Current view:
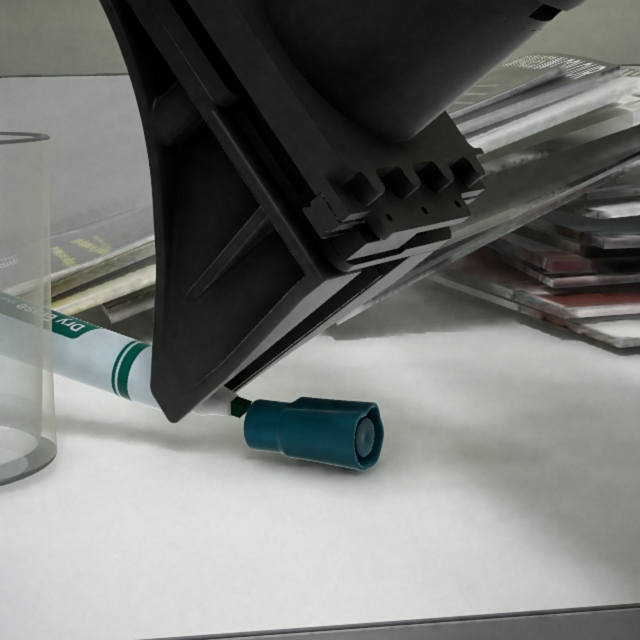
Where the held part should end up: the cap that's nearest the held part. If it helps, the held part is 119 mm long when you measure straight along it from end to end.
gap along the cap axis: 0.004 m
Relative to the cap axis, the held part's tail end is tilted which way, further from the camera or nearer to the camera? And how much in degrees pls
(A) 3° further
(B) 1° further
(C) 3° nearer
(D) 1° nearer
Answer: C
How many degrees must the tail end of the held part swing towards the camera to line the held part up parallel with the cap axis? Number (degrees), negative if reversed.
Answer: -3
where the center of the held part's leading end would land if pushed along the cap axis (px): (260, 410)
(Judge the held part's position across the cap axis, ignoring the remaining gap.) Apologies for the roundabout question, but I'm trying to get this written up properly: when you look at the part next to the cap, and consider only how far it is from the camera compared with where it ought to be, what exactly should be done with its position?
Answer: Move it closer to the camera
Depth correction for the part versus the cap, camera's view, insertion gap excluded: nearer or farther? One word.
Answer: nearer
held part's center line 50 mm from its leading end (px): (105, 358)
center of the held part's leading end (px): (249, 408)
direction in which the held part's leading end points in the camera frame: [0.85, 0.27, -0.45]
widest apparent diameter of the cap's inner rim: 45 px
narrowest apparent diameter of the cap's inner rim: 23 px
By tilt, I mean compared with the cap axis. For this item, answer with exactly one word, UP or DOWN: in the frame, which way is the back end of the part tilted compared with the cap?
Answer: UP
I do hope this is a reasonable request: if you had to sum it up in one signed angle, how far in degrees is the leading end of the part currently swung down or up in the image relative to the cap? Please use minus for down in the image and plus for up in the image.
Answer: -11°
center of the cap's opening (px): (256, 424)
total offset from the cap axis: 0.004 m
